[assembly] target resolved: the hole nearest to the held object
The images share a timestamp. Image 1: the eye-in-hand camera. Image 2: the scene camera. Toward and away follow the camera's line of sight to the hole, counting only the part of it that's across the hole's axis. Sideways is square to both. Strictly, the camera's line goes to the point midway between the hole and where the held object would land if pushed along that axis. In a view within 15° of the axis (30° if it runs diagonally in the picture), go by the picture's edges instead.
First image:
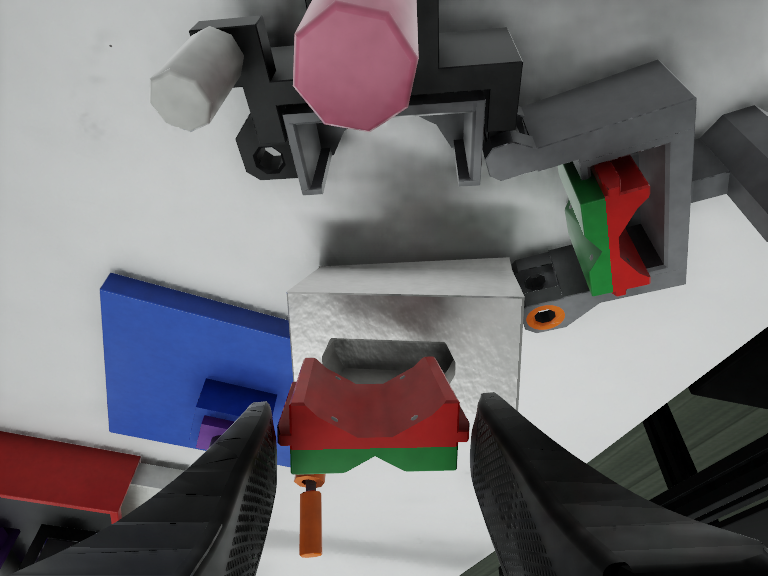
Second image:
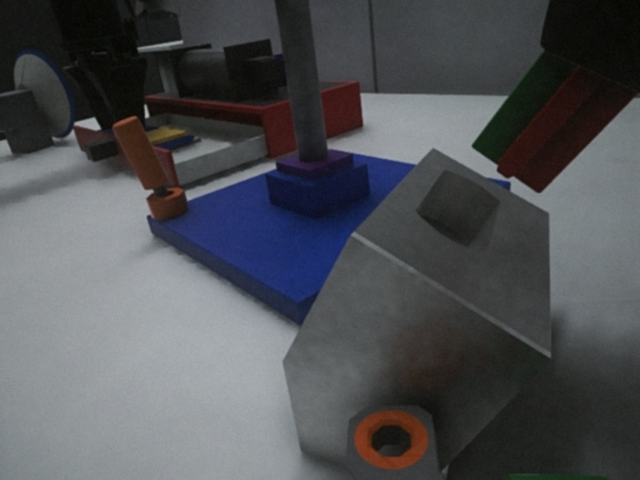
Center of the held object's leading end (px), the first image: (369, 384)
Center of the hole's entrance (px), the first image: (387, 365)
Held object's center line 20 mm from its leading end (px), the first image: (372, 411)
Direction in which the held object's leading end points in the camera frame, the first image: [-0.07, -0.17, 0.98]
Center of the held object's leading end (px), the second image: (522, 138)
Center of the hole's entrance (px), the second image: (462, 205)
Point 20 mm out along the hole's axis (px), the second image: (503, 144)
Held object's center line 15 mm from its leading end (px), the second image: (563, 90)
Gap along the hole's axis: 23 mm
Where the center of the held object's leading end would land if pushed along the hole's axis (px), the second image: (474, 209)
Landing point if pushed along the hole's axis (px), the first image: (381, 356)
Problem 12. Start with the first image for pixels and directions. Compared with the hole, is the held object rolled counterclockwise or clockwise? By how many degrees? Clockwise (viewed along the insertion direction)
2° clockwise
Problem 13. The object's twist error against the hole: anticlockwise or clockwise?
The twist error is clockwise.
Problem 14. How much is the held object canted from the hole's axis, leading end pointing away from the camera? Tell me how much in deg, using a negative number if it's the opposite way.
9
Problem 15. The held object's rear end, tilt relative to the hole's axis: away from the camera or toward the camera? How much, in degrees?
9° toward
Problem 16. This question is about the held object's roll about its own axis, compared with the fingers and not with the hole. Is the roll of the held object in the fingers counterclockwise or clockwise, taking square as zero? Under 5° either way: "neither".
neither
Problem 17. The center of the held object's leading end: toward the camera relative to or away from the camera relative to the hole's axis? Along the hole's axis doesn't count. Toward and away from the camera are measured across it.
Toward
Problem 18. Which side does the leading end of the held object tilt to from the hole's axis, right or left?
Left
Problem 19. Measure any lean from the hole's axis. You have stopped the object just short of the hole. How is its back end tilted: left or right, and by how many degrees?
Right, 10°
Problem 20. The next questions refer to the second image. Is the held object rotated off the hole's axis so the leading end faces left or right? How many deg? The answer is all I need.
6° left
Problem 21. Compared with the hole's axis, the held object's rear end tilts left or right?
Right
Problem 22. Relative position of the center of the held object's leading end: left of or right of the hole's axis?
Right
